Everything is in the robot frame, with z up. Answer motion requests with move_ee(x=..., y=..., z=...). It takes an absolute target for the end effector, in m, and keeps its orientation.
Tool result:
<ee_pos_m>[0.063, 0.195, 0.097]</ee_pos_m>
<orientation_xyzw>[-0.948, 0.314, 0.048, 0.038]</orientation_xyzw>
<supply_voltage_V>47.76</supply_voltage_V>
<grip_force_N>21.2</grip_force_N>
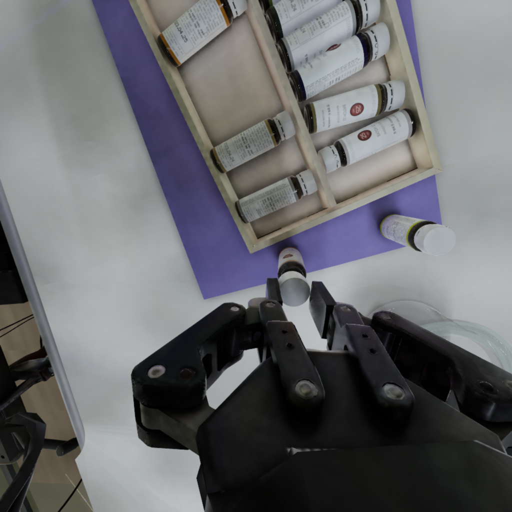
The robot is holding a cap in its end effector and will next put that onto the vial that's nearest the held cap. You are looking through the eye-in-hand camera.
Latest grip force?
21.2 N

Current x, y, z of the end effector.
[0.063, 0.195, 0.097]
